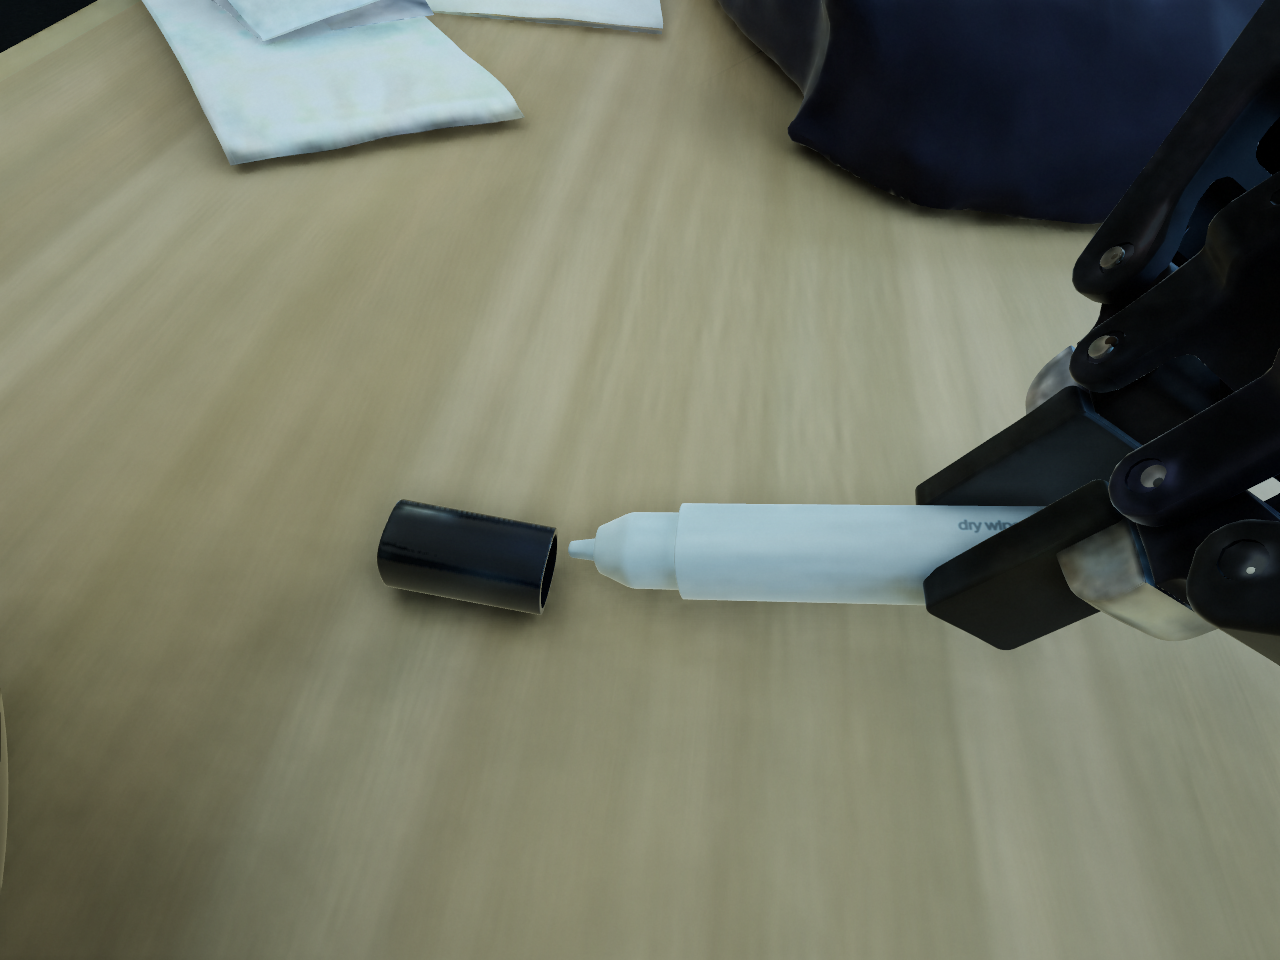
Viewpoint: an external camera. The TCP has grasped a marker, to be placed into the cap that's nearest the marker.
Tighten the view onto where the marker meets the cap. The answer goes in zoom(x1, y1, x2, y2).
zoom(470, 390, 740, 660)
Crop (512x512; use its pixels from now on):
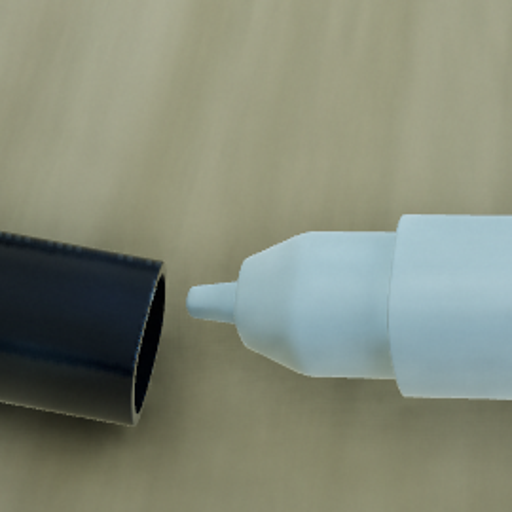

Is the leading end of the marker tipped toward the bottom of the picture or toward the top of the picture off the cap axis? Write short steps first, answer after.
Leading end at (186, 302)
30 mm back along its center line: (447, 306)
If it were straight, that would be at (445, 350)
The difference has a component of 41.4 px toward the top of the picture
At about 9.0 px/mm, that's 41.4 / 9.0 = 4.6 mm
Its back end leans asin(4.6 / 30) = 9° that way, so its leading end points toward the bottom of the picture
Answer: Down

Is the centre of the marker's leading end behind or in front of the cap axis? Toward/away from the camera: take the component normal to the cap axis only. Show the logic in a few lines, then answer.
Leading end at (186, 302), cap at (150, 344)
Gap along the axis ≈ 3.5 mm
Pushed straight in, it lands at (156, 296)
Its miss has a component of 3.1 px toward the viewer
Scale that way ≈ 1.06 px/mm
Offset = 3.1 / 1.06 = 2.9 mm
Answer: In front

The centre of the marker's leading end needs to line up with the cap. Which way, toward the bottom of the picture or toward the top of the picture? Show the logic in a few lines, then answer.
Leading end at (186, 302), cap at (150, 344)
Gap along the axis ≈ 3.5 mm
Pushed straight in, it lands at (156, 296)
Its miss has a component of 48.0 px toward the top of the picture
Scale that way ≈ 8.76 px/mm
Offset = 48.0 / 8.76 = 5.5 mm
Answer: Down

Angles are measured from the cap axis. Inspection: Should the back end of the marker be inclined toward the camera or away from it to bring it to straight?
The back end should be inclined 13° away from the camera.

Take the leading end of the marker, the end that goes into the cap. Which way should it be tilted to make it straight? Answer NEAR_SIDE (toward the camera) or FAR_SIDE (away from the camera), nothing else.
NEAR_SIDE
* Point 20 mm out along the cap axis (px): (319, 375)
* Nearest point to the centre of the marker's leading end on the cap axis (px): (180, 349)
